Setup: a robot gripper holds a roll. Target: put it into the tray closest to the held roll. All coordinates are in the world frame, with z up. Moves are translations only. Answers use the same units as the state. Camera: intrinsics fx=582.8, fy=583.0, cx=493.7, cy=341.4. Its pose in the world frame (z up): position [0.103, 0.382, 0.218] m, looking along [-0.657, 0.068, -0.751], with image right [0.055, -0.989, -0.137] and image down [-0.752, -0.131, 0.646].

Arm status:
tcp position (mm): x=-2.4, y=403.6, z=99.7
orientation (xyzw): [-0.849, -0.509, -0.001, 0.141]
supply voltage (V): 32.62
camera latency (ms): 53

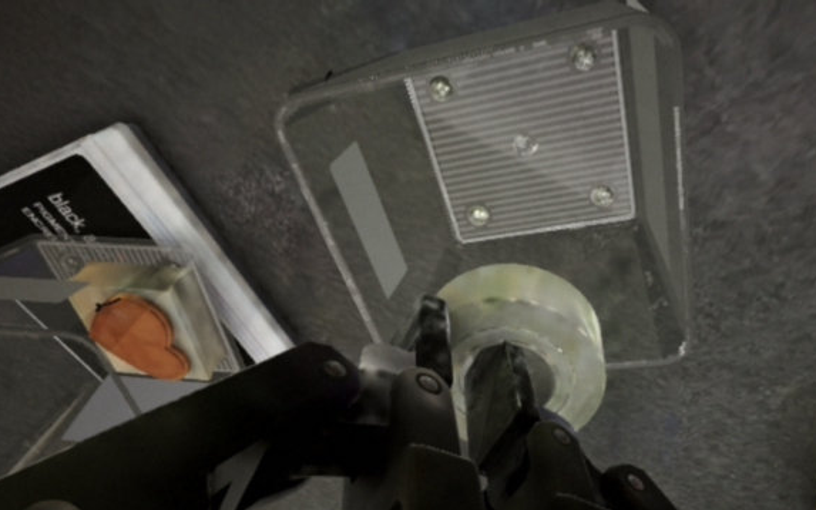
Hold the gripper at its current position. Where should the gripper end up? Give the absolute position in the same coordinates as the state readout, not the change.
x=-2.4, y=403.6, z=99.7
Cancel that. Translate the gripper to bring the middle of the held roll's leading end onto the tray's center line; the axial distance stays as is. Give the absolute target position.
x=25.1, y=408.9, z=99.7
